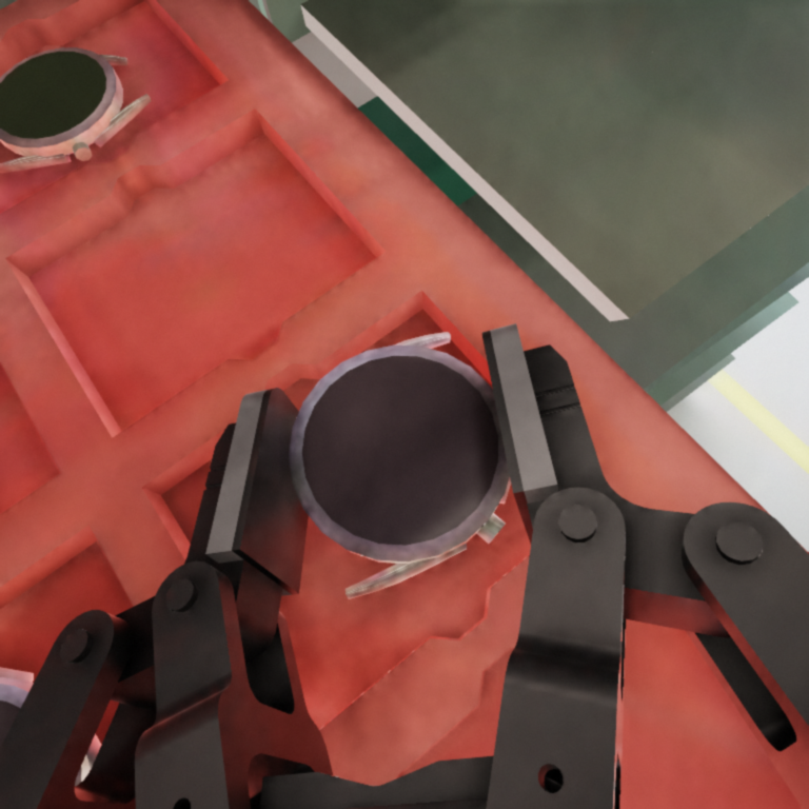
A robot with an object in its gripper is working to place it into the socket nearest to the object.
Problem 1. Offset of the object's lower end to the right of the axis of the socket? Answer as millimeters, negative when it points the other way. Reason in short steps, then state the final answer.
Bottom at (402, 458), socket at (368, 489)
Gap along the axis ≈ 17.5 mm
Pushed straight in, it lands at (407, 475)
Its miss has a component of 39.0 px right
Scale that way ≈ 3.99 px/mm
Offset = 39.0 / 3.99 = 9.8 mm
Answer: 9.8
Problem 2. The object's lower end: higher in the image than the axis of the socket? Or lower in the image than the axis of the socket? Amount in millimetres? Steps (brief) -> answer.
Bottom at (402, 458), socket at (368, 489)
Gap along the axis ≈ 17.5 mm
Pushed straight in, it lands at (407, 475)
Its miss has a component of 13.1 px toward the top of the picture
Scale that way ≈ 3.95 px/mm
Offset = 13.1 / 3.95 = 3.3 mm
Answer: higher, 3.3 mm
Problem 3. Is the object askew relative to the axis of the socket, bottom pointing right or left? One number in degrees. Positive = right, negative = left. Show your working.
Bottom at (402, 458)
10 mm back along its center line: (399, 445)
If it were straight, that would be at (399, 445)
The difference has a component of 0.1 px left
At about 4.88 px/mm, that's 0.1 / 4.88 = 0.0 mm
Its upper end leans asin(0.0 / 10) = 0° that way
Answer: 0
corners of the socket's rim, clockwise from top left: (132, 474), (413, 279), (620, 505), (307, 768)
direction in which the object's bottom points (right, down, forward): [0.06, 0.35, 0.93]
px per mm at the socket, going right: 4.0
